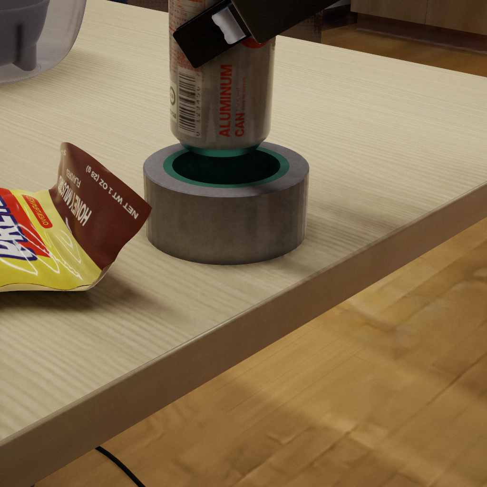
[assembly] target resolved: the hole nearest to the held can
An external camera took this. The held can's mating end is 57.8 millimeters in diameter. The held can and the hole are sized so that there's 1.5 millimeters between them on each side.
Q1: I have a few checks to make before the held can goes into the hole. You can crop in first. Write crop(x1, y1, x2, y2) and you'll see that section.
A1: crop(100, 30, 320, 250)
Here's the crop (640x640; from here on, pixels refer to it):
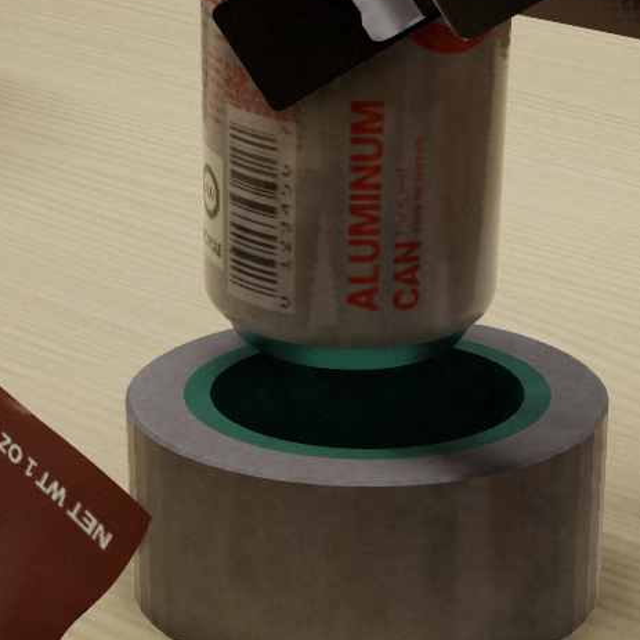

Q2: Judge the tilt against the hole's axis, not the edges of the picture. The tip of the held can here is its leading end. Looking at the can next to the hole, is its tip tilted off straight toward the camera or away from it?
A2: Its tip is tilted off away from the camera.

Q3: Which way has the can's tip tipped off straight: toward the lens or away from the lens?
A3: Away from the lens, by 4°.

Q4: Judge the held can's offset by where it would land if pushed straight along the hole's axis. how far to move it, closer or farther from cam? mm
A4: closer, 16.9 mm

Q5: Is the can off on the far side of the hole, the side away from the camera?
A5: Yes

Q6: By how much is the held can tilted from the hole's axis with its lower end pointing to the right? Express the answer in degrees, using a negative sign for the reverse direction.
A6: -1
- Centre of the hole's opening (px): (367, 390)
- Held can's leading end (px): (349, 323)
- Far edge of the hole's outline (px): (367, 338)
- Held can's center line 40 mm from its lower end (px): (354, 129)
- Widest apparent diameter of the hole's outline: 314 px
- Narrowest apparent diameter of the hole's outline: 110 px
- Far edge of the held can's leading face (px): (349, 278)
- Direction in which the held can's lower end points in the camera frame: [-0.04, 0.87, 0.50]
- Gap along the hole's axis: 7.8 mm
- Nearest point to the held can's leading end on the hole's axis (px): (367, 352)
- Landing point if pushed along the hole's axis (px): (349, 360)
